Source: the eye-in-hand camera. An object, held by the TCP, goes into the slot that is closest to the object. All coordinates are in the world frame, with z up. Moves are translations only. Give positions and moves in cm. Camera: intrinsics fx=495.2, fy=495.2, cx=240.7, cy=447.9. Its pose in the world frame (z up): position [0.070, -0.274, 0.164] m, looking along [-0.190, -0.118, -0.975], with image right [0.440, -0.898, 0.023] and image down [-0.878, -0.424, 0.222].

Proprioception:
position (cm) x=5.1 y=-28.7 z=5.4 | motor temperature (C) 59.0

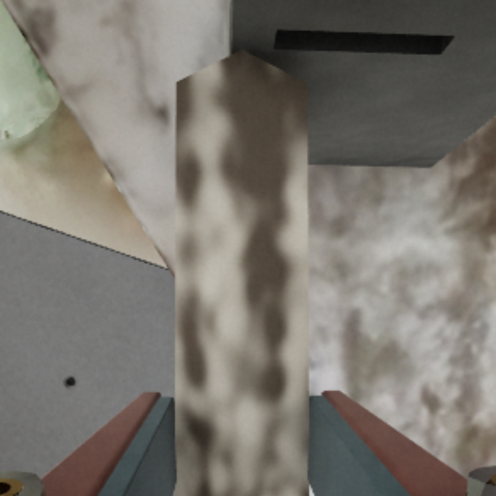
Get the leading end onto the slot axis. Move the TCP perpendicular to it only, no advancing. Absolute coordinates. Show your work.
Now at x=5.1 y=-28.7 z=5.4
Move by x=0.9 y=-1.9 z=0.3
x: 5.1 + 0.9 = 6.0
y: -28.7 - 1.9 = -30.6
z: 5.4 + 0.3 = 5.7
Answer: x=6.0 y=-30.6 z=5.7
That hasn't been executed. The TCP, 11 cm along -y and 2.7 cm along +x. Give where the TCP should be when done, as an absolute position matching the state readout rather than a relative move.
x=7.8 y=-39.7 z=5.4
